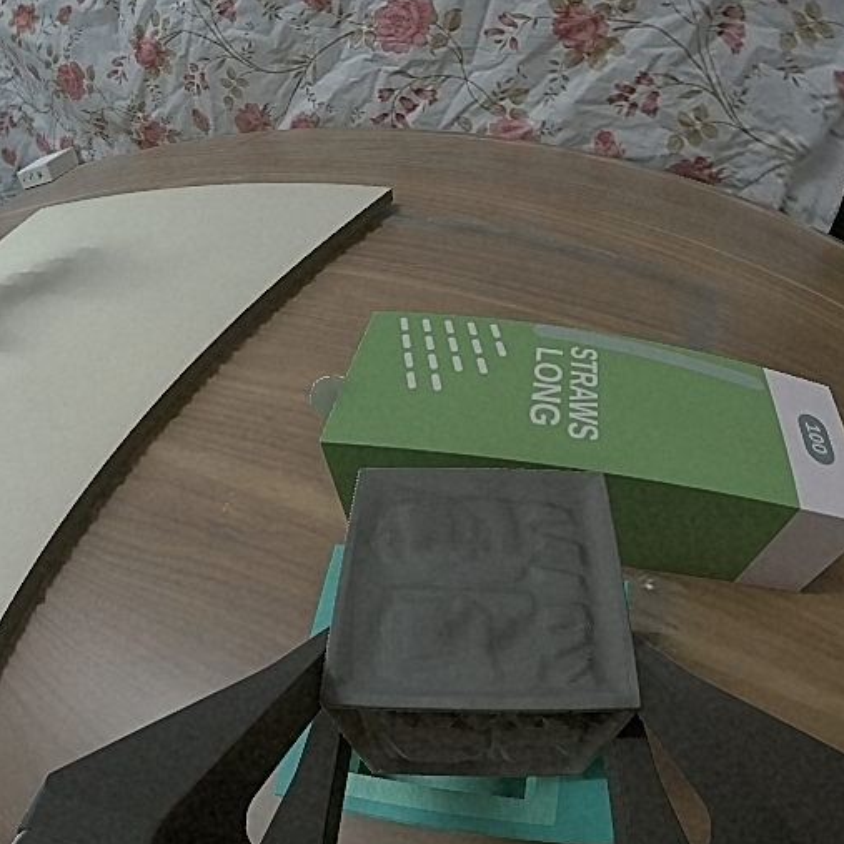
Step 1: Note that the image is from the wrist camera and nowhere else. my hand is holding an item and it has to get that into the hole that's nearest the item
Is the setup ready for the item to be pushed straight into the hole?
No. Tilt the item's back end 7° toward the bottom of the picture, pivoting on its lower end. Roll it 7° clockwise, as seen from its back end. Move the item 7.8 mm to the left and 1.9 mm toward the bottom of the picture. Then push it straight in.
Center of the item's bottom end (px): (477, 680)
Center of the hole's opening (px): (449, 692)
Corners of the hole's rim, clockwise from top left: (375, 593), (552, 617), (533, 800), (337, 770)
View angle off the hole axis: 14°

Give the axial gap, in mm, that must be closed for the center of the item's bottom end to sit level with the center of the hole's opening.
Hard to tell from nearly end-on: probably 0 to 12 mm. A side view would settle it.
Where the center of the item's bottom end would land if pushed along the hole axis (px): (476, 686)
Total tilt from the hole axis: 7°
